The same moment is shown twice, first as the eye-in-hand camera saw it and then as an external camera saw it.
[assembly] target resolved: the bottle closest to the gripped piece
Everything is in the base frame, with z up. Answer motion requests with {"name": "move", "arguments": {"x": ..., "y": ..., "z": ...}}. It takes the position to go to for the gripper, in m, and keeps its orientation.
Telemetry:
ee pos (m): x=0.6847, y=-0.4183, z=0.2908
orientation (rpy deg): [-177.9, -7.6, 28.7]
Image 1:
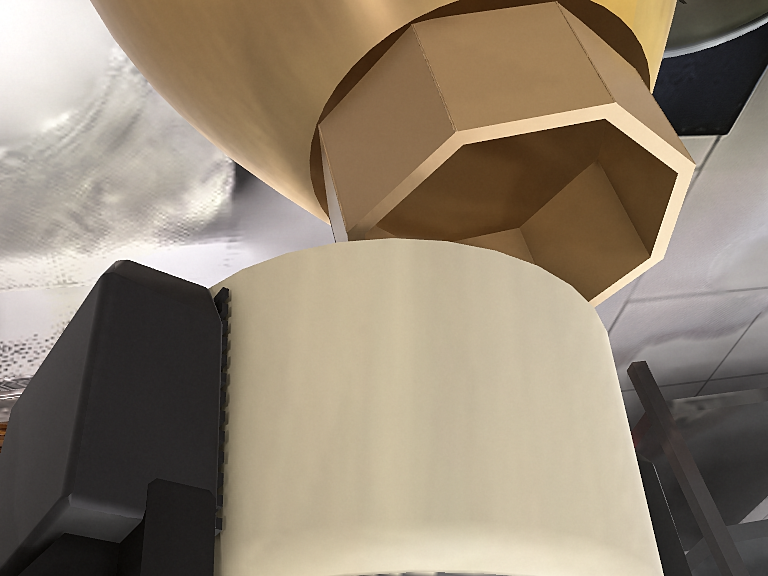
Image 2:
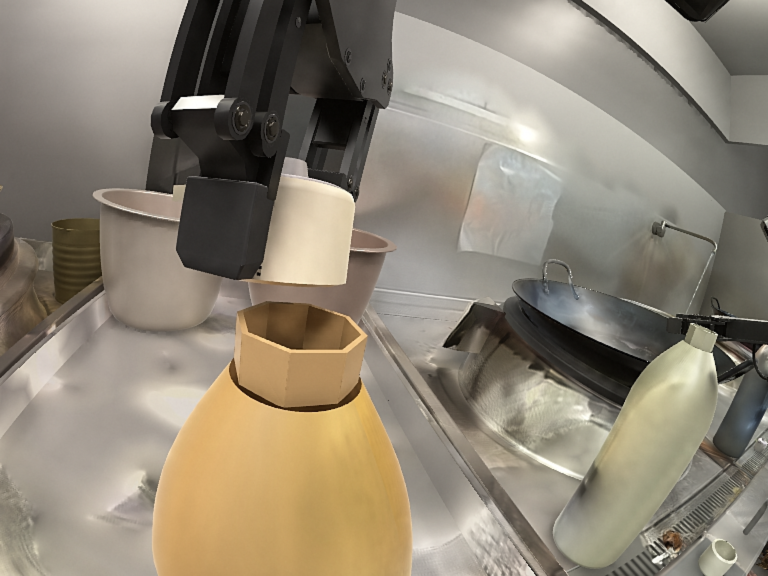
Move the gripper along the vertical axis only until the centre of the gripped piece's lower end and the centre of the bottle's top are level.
{"name": "move", "arguments": {"x": 0.6847, "y": -0.4183, "z": 0.2843}}
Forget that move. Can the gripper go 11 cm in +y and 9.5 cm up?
{"name": "move", "arguments": {"x": 0.6847, "y": -0.3083, "z": 0.3858}}
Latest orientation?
[-177.9, -7.6, 28.7]
